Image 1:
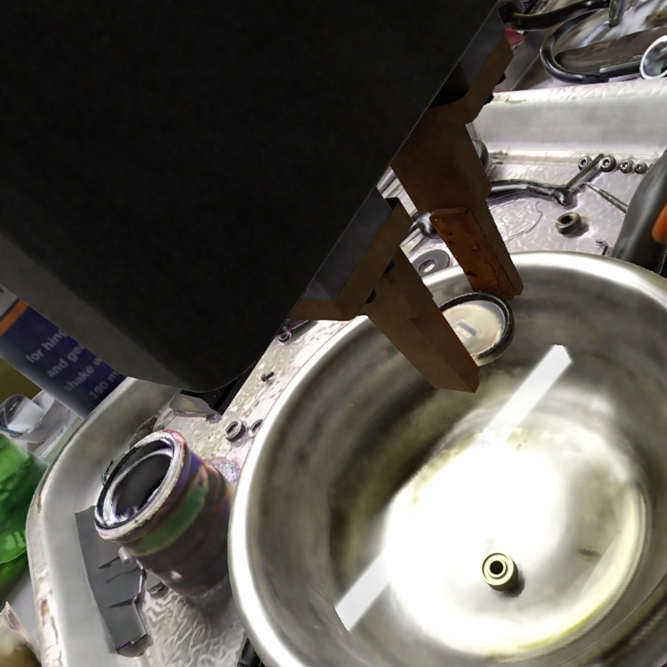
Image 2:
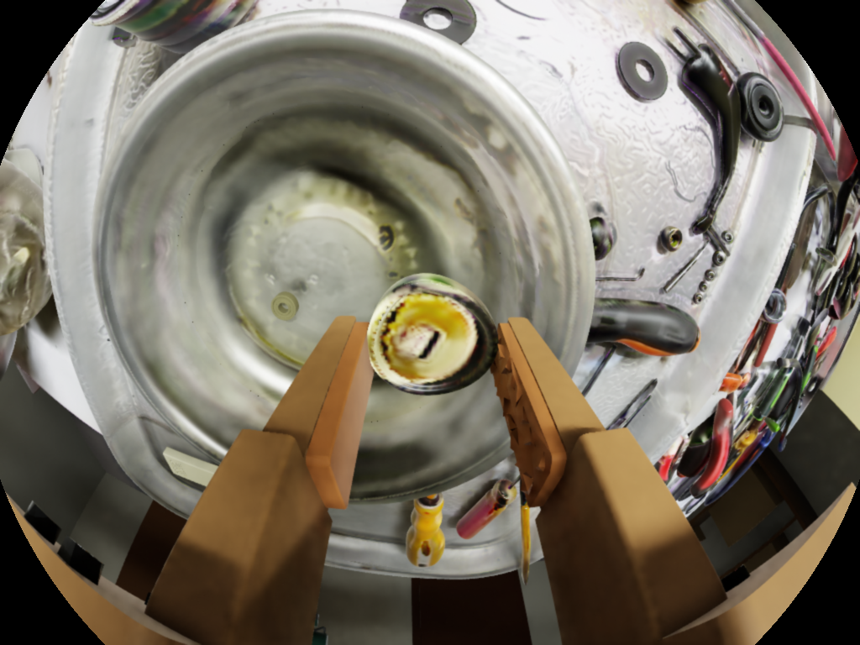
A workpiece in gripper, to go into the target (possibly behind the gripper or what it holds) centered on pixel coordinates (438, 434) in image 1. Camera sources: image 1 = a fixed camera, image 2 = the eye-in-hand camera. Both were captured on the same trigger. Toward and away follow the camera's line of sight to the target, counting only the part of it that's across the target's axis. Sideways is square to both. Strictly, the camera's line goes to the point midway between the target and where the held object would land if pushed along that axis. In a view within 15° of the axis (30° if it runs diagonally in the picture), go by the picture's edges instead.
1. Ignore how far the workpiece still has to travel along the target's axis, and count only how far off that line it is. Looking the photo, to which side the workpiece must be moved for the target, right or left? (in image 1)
Left

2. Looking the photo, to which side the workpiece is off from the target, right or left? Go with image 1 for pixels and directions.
Right

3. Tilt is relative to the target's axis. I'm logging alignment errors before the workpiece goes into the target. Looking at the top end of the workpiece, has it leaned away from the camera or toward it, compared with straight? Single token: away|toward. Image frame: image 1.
toward

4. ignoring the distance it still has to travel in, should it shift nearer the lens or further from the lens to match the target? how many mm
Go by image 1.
nearer the lens, 23.3 mm

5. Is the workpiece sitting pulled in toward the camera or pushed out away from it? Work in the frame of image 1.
Pushed out away from the camera, 23.3 mm.

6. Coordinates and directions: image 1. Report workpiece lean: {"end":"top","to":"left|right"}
{"end":"top","to":"right"}
